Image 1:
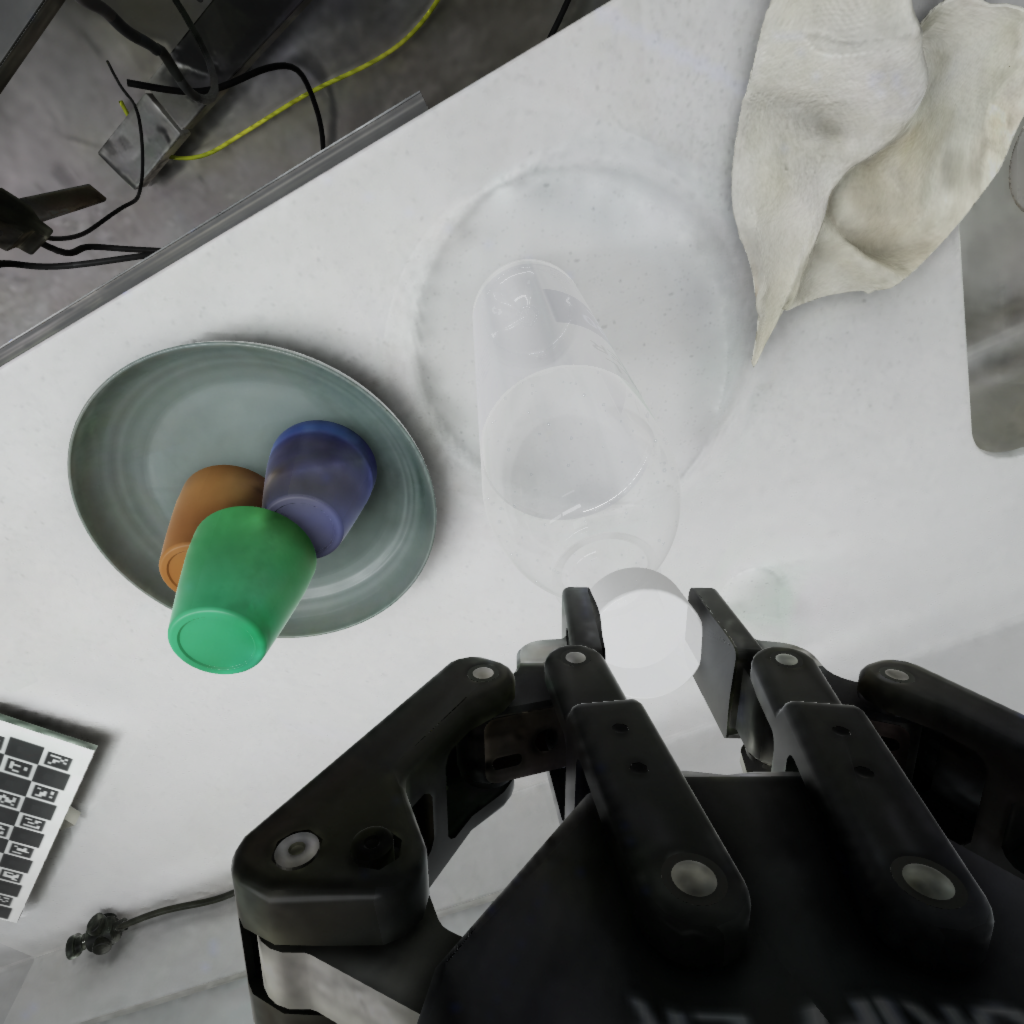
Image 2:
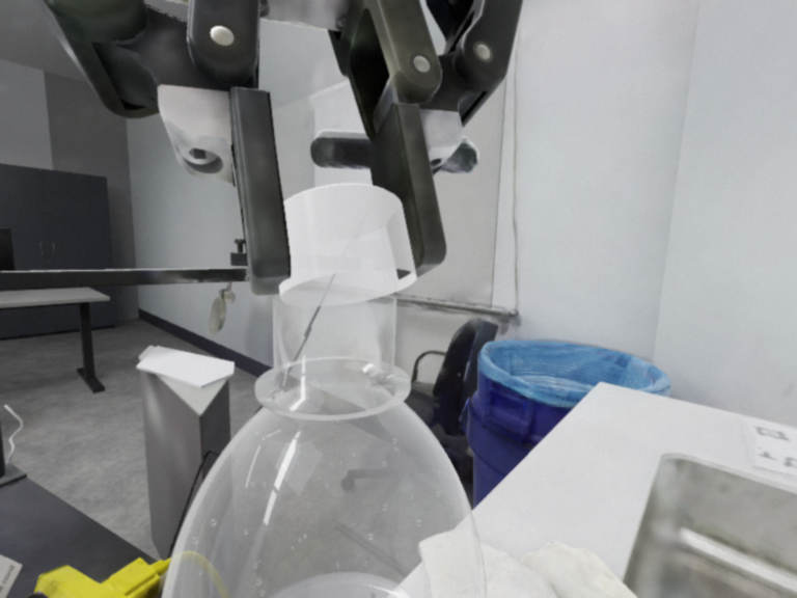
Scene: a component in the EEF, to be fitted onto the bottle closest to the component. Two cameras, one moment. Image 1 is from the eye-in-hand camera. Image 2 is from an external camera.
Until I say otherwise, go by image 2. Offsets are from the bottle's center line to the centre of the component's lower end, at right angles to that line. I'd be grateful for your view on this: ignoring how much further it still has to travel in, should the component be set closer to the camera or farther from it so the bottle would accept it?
closer
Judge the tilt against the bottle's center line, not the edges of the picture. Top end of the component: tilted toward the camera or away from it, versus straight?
Away
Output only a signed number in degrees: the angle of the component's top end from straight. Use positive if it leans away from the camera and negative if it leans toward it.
20
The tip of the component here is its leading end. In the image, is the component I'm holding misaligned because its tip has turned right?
Yes
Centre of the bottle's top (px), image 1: (606, 579)
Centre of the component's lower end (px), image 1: (633, 618)
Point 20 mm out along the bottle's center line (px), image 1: (621, 627)
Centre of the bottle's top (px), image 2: (335, 376)
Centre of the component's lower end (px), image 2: (350, 290)
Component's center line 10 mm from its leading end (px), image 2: (343, 247)
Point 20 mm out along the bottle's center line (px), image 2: (336, 285)
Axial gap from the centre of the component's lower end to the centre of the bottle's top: 0.0188 m
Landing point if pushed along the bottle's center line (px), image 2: (349, 372)
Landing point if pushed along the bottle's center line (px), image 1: (619, 575)
